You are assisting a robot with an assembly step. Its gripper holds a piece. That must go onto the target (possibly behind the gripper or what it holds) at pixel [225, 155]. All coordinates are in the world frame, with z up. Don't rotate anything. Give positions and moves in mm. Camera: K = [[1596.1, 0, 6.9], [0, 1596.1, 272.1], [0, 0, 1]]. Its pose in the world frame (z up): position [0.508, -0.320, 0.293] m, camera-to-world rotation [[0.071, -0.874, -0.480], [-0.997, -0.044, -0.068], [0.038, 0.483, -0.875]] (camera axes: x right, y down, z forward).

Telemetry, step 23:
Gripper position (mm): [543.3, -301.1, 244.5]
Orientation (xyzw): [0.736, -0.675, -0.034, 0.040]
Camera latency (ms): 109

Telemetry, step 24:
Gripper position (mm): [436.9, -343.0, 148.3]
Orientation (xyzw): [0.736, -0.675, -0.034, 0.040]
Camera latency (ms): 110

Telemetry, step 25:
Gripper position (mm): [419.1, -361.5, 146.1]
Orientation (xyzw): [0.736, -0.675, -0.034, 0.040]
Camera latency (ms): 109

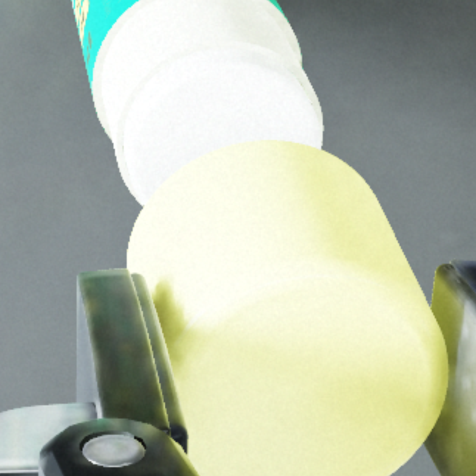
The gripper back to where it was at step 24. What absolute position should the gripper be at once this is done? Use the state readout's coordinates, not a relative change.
[436.9, -343.0, 148.3]
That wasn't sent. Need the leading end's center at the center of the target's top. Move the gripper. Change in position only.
[4.3, 1.3, -19.3]
